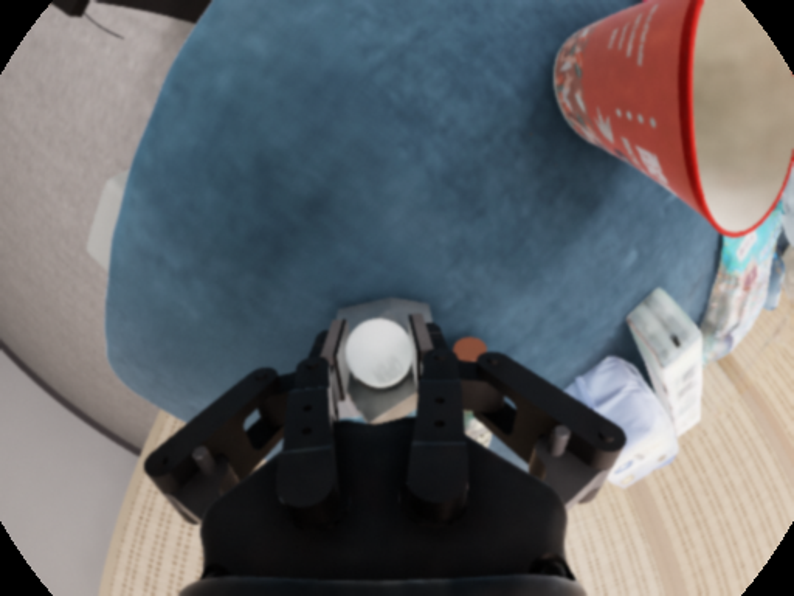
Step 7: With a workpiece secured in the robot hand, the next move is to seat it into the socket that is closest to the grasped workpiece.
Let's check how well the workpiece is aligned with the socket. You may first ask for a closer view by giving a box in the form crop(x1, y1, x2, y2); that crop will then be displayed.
crop(310, 300, 470, 460)
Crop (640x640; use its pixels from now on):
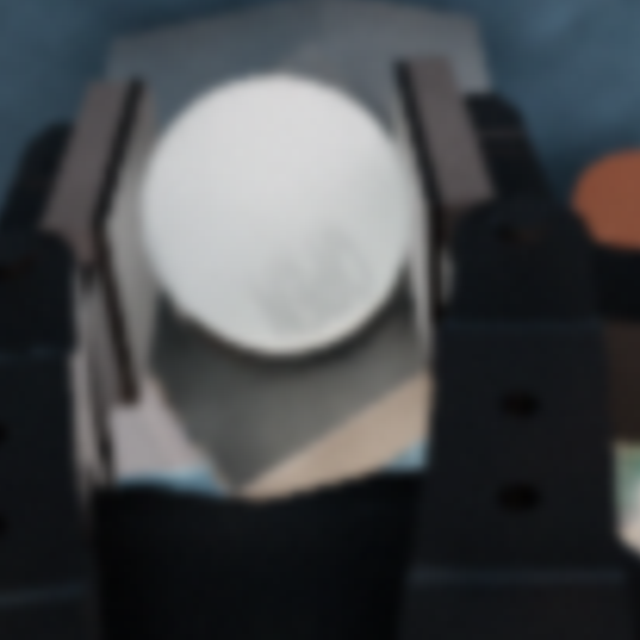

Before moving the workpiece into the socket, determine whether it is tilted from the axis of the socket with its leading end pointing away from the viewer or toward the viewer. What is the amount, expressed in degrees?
away, 24°

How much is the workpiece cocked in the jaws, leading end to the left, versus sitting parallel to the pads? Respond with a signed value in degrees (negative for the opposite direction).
-1

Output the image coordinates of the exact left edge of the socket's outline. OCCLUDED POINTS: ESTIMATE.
(170, 291)

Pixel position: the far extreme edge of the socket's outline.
(262, 162)

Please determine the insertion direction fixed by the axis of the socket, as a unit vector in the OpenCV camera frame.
[0.10, 0.67, 0.74]

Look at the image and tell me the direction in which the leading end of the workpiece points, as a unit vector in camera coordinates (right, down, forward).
[0.01, 0.32, 0.95]

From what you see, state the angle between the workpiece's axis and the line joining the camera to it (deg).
9°

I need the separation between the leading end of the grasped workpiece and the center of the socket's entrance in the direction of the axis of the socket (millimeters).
7.4 mm

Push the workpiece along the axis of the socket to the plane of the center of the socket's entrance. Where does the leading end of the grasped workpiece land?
(291, 257)
